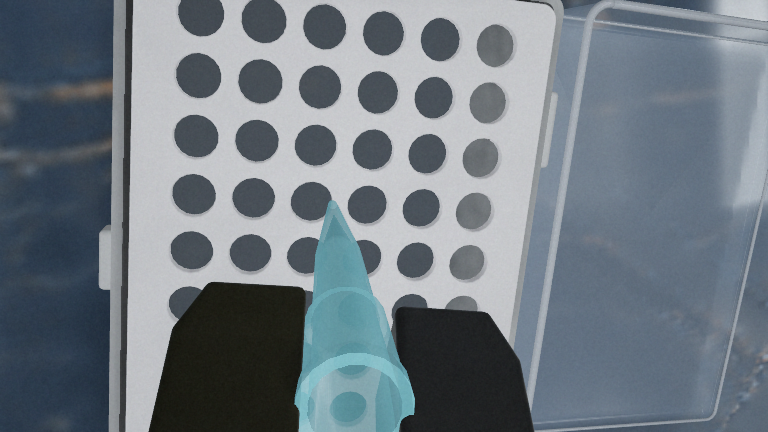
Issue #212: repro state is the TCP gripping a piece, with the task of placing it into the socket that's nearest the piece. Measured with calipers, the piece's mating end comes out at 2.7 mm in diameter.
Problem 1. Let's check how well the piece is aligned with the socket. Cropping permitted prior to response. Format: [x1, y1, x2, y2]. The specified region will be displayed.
[250, 130, 370, 250]
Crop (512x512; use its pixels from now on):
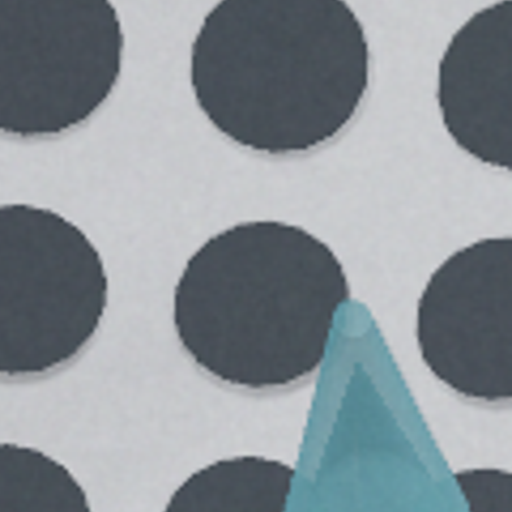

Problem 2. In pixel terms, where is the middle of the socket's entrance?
(264, 310)

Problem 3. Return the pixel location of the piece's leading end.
(352, 318)

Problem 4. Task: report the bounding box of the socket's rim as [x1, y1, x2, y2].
[174, 222, 352, 396]

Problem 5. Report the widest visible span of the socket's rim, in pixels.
180

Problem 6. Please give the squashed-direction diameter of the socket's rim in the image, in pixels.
173

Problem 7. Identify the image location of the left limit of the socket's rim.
(173, 313)

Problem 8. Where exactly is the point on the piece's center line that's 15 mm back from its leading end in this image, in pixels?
(363, 411)

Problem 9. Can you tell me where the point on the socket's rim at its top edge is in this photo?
(262, 221)

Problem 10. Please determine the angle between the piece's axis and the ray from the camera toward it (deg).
13

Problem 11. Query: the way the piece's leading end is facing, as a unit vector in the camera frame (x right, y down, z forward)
[-0.10, -0.24, 0.97]

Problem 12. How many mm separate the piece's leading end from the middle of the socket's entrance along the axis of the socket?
Can't tell exactly from nearly end-on: roughly 2 to 15 mm. A side view would settle it.

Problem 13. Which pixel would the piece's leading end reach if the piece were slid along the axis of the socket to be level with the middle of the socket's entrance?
(337, 287)

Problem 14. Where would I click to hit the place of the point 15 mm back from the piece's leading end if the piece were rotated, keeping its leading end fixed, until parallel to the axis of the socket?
(396, 406)

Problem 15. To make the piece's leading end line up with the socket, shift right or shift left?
left

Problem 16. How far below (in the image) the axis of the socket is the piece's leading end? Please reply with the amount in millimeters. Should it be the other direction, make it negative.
-0.9

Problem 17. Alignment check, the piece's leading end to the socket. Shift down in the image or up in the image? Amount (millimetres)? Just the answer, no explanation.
0.9 mm down

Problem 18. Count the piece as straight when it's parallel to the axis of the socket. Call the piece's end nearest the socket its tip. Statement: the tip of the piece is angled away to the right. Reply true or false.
true

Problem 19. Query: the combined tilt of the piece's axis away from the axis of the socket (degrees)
5
